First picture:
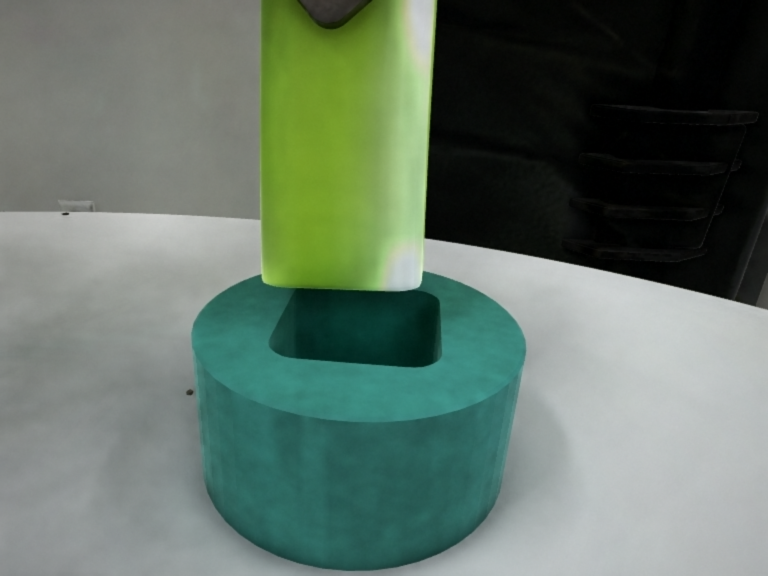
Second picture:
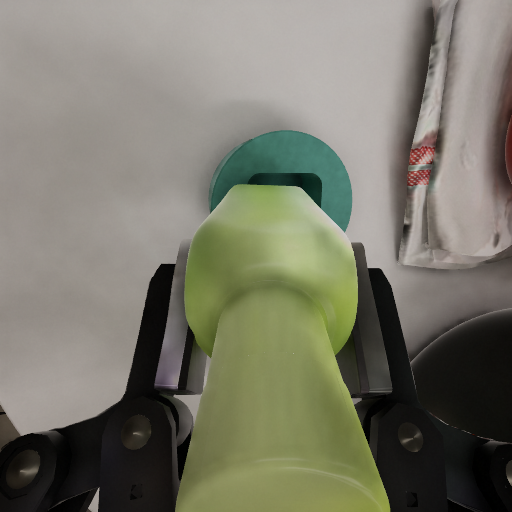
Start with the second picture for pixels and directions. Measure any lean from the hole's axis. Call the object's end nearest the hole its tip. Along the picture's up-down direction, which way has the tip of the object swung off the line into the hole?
Upward
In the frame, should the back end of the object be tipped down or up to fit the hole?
up
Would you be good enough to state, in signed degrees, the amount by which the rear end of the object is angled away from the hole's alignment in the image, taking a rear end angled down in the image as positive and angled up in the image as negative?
+3°
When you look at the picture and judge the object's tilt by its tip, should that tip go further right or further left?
The tip should go further left.
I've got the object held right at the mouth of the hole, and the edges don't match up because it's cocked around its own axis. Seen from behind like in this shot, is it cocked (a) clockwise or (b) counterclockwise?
a
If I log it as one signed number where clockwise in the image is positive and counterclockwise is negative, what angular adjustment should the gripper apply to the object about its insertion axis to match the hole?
-2°
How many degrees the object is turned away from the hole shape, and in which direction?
2° clockwise
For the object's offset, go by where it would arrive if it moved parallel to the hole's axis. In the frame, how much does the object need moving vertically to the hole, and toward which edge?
5 mm, toward the top edge
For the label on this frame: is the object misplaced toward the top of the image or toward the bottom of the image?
Bottom
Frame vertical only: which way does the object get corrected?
Toward the top
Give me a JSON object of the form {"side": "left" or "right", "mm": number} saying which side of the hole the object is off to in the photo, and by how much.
{"side": "left", "mm": 11}
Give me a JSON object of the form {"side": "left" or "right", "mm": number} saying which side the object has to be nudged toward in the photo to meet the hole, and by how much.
{"side": "right", "mm": 11}
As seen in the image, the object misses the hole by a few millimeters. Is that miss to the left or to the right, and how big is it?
To the left, 11 mm
